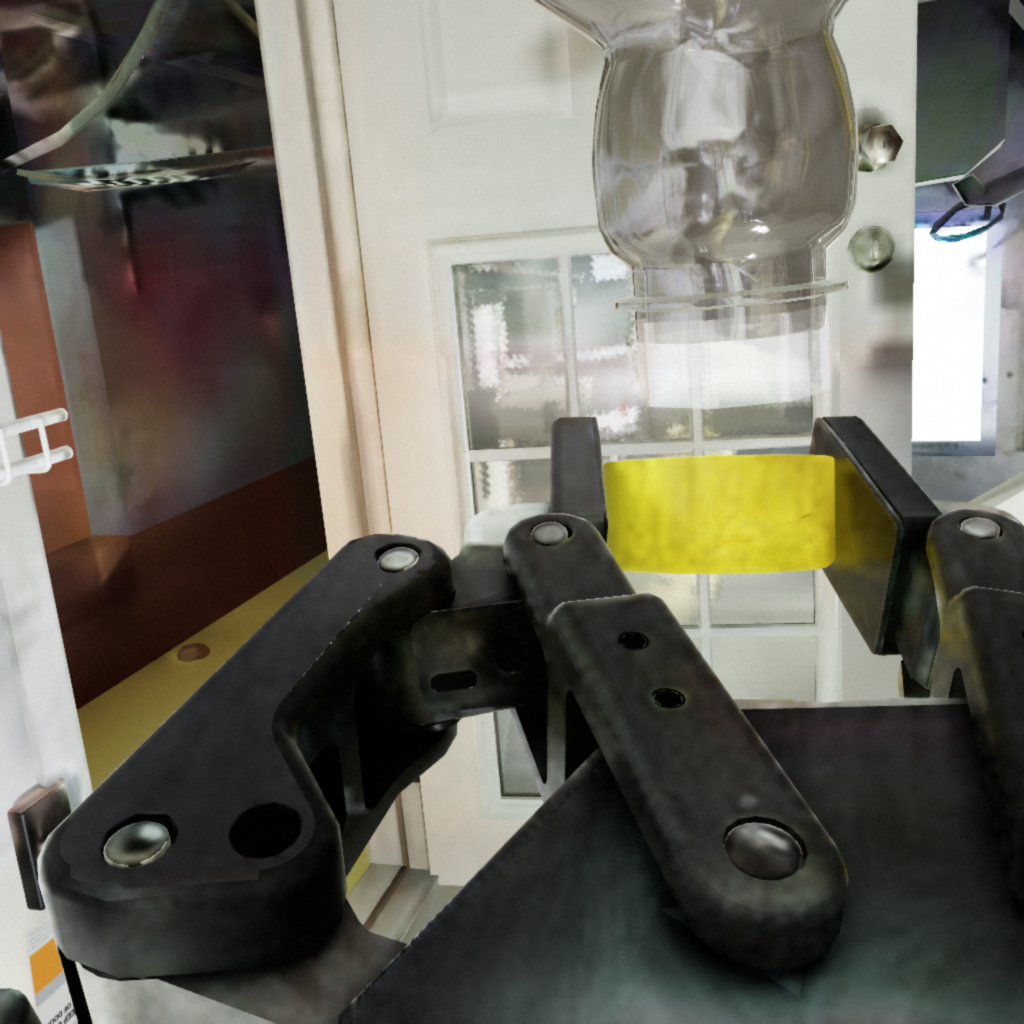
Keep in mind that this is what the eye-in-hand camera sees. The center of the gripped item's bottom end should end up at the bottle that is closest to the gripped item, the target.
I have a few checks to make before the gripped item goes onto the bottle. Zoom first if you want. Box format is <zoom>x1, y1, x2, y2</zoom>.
<zoom>510, 290, 930, 710</zoom>
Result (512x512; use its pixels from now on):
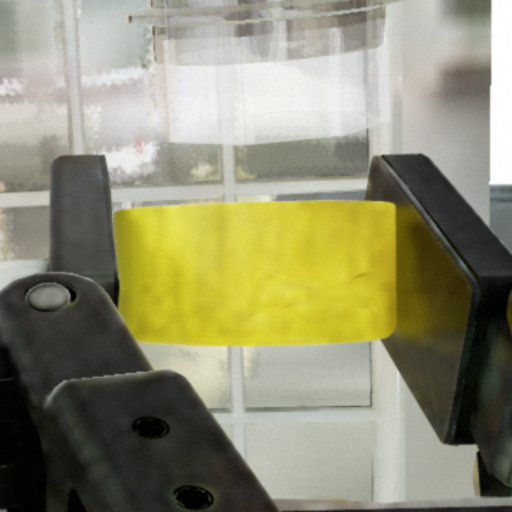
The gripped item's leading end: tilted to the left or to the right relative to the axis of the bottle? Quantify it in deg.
Right, 1°
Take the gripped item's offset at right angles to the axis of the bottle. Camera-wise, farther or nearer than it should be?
Nearer
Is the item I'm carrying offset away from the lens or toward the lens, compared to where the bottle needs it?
It's offset toward the lens.
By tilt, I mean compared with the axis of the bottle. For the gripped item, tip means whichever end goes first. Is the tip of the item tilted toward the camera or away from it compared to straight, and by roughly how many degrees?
Away from the camera, 14°
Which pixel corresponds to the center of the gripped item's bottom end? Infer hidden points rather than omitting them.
(251, 207)
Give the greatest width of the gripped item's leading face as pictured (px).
282 px
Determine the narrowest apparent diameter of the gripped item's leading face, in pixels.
11 px
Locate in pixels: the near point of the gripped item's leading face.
(250, 201)
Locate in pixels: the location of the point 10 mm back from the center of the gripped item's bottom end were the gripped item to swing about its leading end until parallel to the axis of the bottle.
(254, 285)
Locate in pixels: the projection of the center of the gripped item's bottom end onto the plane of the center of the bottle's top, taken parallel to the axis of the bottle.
(248, 136)
